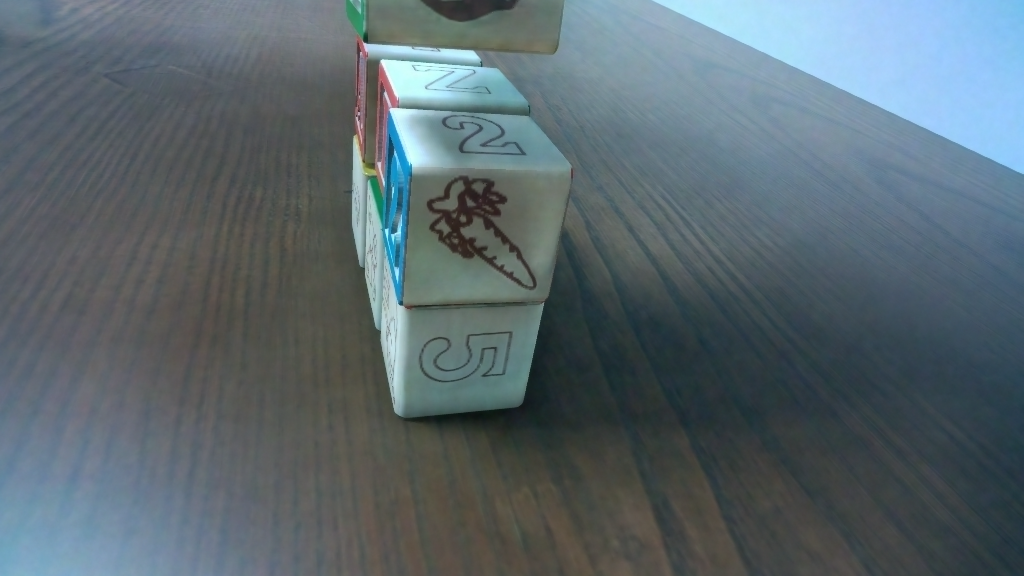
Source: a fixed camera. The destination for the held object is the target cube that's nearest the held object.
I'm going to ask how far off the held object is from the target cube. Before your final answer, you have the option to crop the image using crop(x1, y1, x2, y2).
crop(140, 0, 610, 470)
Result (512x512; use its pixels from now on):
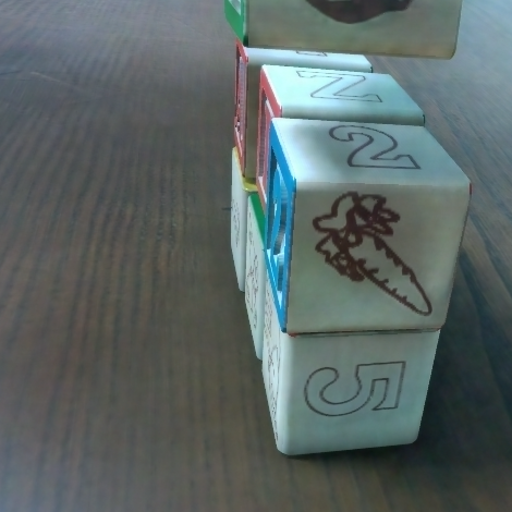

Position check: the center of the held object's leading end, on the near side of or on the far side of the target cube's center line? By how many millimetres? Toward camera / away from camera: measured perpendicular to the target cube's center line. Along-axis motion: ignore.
1.8 mm to the near side

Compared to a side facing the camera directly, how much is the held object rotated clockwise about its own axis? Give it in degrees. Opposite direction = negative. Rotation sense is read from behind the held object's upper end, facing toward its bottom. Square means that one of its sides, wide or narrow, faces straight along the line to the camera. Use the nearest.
-13

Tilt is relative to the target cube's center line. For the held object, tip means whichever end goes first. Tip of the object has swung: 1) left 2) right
2

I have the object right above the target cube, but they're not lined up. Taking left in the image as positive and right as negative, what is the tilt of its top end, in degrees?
2°

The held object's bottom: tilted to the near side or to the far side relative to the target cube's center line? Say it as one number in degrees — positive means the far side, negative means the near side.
-4

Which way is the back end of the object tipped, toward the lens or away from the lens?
Away from the lens
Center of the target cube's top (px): (366, 146)
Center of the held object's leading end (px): (331, 39)
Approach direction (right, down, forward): [-0.15, 0.83, 0.54]
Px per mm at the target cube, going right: 5.8
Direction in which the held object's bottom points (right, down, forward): [-0.11, 0.87, 0.48]
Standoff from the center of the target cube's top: 17.1 mm
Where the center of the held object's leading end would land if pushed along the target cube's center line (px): (322, 144)
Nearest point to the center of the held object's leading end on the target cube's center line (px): (379, 44)
